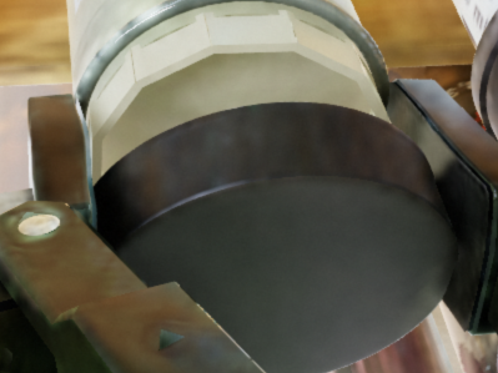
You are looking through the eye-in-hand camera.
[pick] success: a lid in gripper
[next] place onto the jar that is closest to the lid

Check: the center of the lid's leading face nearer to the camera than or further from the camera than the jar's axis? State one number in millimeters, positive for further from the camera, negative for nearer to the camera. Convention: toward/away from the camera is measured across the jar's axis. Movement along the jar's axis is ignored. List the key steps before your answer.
Leading end at (251, 225), jar at (239, 164)
Gap along the axis ≈ 9.9 mm
Pushed straight on, it lands at (240, 177)
Its miss has a component of 13.2 px further from the camera
Scale that way ≈ 5.02 px/mm
Offset = 13.2 / 5.02 = 2.6 mm
So: +2.6
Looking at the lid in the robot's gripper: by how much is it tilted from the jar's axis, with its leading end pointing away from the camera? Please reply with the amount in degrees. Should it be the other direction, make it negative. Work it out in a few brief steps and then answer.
If it were straight, the lid would be seen about 46° from end-on
It's seen about 54° from end-on
Its tail end leans 54 - 46 = 8° further from the camera, so its leading end points nearer to the camera
So: -8
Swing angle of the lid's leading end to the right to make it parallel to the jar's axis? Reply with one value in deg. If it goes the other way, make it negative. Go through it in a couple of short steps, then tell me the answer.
Leading end at (251, 225)
10 mm back along its center line: (265, 284)
If it were straight, that would be at (264, 277)
The difference has a component of 0.2 px to the right
At about 7.61 px/mm, that's 0.2 / 7.61 = 0.0 mm
Its tail end leans asin(0.0 / 10) = 0° that way
So: 0
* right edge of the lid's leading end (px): (434, 185)
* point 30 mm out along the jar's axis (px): (277, 323)
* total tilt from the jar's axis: 8°
